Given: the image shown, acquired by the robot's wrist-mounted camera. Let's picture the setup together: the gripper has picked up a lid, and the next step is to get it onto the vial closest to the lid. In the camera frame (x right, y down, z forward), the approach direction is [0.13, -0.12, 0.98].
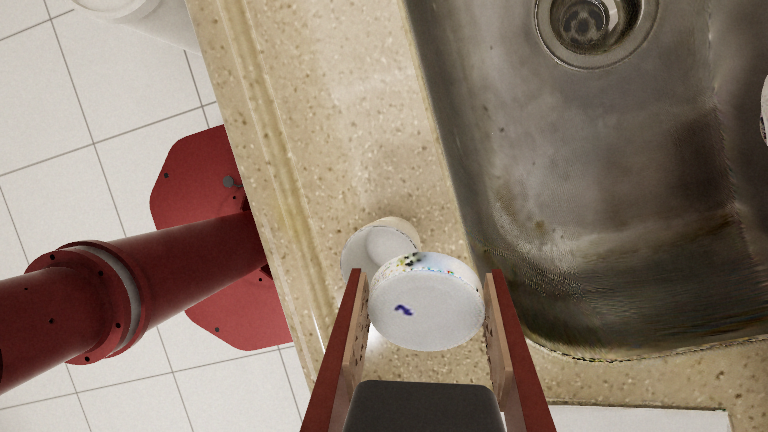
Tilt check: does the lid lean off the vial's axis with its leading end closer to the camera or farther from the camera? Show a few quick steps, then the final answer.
Leading end at [425, 294]
10 mm back along its center line: [425, 314]
If it were straight, that would be at [424, 304]
The difference has a component of 10.9 px farther from the camera
At about 2.66 px/mm, that's 10.9 / 2.66 = 4.1 mm
Its tail end leans asin(4.1 / 10) = 24° that way, so its leading end points closer to the camera
So: closer
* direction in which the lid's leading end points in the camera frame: [0.09, -0.54, 0.84]
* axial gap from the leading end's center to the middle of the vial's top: 28.8 mm
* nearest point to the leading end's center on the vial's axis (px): [370, 284]
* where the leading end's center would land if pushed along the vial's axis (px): [426, 273]
